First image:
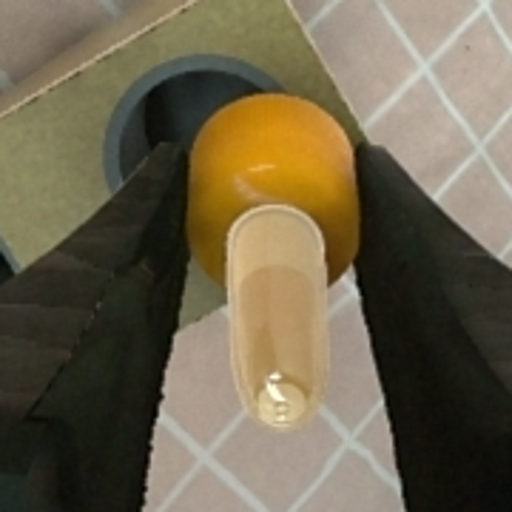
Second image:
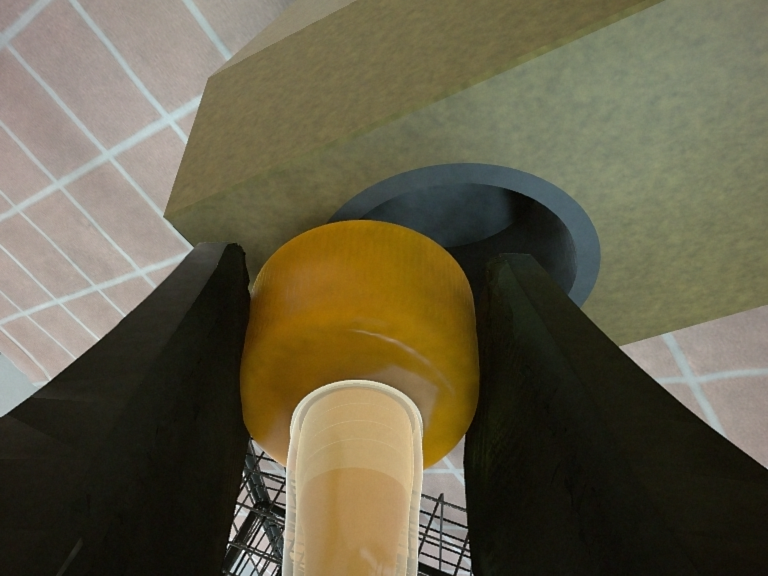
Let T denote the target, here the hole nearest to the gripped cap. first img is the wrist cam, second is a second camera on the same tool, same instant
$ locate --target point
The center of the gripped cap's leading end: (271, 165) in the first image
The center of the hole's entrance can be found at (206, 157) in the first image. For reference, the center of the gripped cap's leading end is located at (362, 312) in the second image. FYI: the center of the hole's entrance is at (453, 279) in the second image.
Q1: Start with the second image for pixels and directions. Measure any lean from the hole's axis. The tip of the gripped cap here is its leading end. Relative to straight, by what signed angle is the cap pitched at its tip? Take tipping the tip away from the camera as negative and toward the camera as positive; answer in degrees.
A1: -13°
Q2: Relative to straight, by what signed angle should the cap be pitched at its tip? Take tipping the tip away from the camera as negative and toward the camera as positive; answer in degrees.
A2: +13°
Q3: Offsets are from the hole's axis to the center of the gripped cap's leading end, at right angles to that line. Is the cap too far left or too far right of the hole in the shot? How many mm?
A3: Left, 13.6 mm
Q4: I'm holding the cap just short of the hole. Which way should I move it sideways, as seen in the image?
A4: Right.
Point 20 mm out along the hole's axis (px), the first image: (194, 198)
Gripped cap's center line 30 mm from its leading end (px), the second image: (352, 477)
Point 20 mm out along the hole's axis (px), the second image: (463, 389)
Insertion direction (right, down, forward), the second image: [0.00, -0.74, 0.67]
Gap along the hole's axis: 6.5 mm
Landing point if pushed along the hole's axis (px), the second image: (363, 279)
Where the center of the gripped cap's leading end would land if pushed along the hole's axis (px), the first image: (271, 153)
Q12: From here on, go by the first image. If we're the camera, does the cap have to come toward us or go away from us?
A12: away from us
